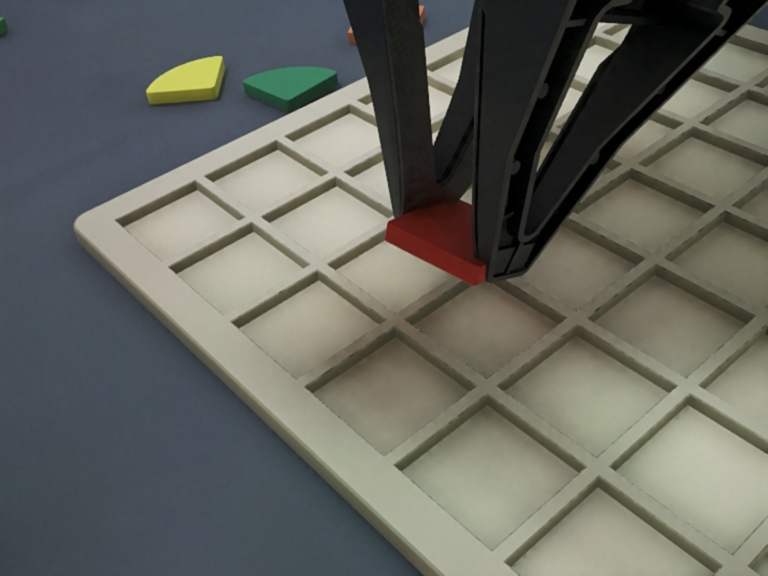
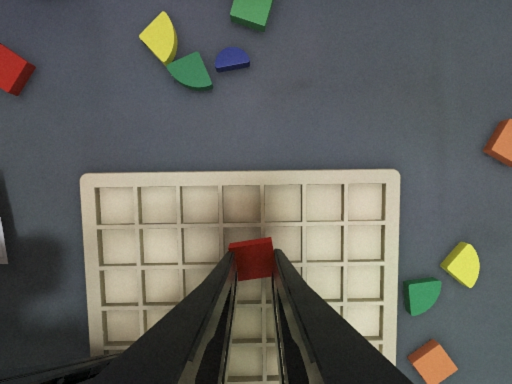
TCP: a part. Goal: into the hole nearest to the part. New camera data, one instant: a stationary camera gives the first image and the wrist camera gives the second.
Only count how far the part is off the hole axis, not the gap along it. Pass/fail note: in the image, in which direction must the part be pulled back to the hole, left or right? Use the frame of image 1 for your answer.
Right

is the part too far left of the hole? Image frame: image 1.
yes

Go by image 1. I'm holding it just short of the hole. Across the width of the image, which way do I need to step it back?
To the right.

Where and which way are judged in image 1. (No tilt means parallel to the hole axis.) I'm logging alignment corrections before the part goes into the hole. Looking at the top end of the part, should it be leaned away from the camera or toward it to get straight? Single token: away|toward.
toward

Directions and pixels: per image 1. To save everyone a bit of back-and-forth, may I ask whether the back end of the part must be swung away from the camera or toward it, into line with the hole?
Toward

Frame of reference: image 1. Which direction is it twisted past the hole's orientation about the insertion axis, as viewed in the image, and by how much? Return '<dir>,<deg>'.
counterclockwise,10

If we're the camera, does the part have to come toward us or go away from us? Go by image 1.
toward us

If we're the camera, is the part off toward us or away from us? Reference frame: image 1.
away from us

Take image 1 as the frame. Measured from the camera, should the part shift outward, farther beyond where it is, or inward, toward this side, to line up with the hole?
Inward

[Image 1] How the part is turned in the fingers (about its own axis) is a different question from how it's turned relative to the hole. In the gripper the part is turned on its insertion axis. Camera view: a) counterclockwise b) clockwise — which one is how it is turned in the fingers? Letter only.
a

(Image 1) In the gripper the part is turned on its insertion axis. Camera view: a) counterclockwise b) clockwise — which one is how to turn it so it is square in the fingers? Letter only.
b

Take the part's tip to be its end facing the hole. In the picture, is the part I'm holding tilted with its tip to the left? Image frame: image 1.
Yes
